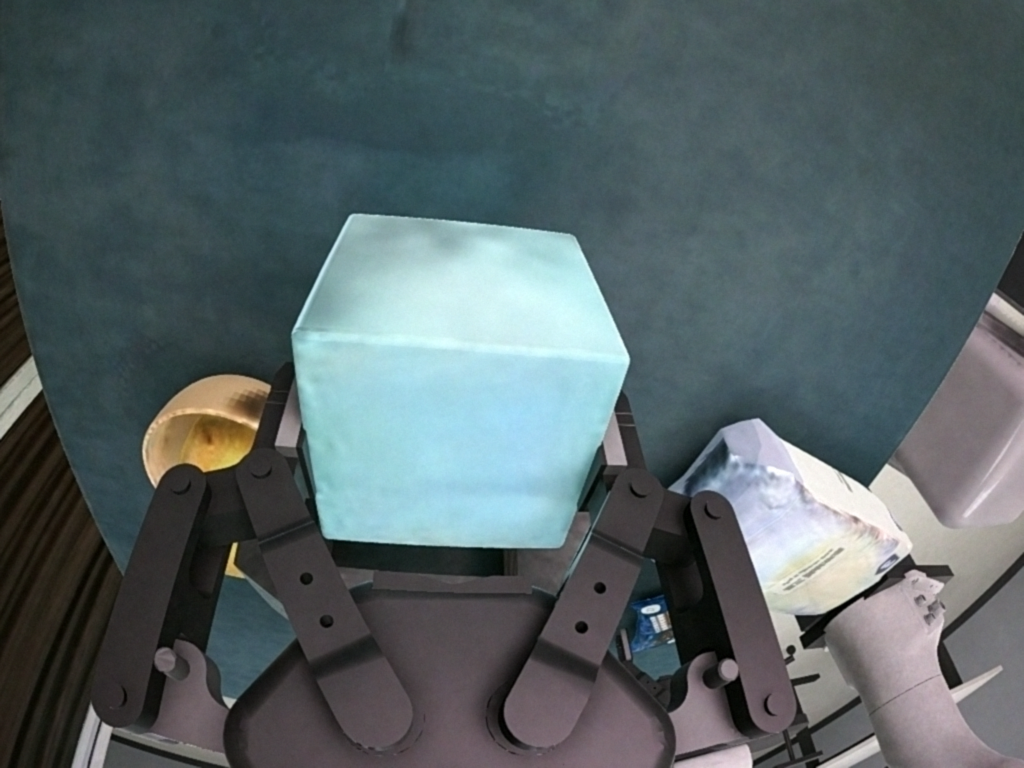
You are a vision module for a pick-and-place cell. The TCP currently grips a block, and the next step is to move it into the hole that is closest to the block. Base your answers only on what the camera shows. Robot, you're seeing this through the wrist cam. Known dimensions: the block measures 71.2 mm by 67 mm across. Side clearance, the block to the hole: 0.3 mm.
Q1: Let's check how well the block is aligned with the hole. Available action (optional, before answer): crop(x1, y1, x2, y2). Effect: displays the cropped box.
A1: crop(170, 200, 660, 690)
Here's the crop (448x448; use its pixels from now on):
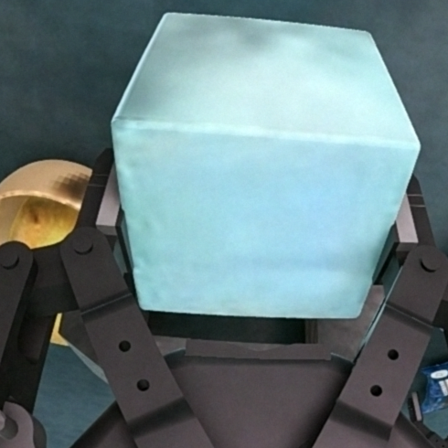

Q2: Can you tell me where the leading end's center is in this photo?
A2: (250, 241)

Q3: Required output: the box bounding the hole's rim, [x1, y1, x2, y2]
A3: [129, 189, 318, 345]

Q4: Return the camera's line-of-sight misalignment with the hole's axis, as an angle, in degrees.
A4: 28°

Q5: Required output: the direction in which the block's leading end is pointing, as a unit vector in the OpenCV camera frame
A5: [-0.15, 0.78, 0.61]

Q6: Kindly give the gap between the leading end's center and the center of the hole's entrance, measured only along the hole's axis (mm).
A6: 24 mm

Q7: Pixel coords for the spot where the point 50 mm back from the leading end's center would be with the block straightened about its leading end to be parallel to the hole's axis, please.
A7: (259, 150)

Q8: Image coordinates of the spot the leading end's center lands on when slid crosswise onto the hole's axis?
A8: (229, 232)

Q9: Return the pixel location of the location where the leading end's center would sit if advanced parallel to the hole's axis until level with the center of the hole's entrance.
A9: (247, 270)

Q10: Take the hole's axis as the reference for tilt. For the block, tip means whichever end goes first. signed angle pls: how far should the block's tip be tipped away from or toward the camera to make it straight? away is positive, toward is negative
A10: +12°

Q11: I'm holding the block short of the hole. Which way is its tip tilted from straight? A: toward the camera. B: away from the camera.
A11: A

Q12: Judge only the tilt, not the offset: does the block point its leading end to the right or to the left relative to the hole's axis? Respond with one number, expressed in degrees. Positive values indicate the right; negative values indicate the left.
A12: 0

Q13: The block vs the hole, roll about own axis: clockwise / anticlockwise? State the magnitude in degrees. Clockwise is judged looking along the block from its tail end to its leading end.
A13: Anticlockwise, 1°

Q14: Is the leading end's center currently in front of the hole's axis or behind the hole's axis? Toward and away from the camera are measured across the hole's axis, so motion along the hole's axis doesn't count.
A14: In front

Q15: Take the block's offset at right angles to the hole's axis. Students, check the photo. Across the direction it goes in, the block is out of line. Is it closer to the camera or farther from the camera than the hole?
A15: Closer

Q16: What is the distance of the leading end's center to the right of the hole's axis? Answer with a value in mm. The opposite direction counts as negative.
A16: 8
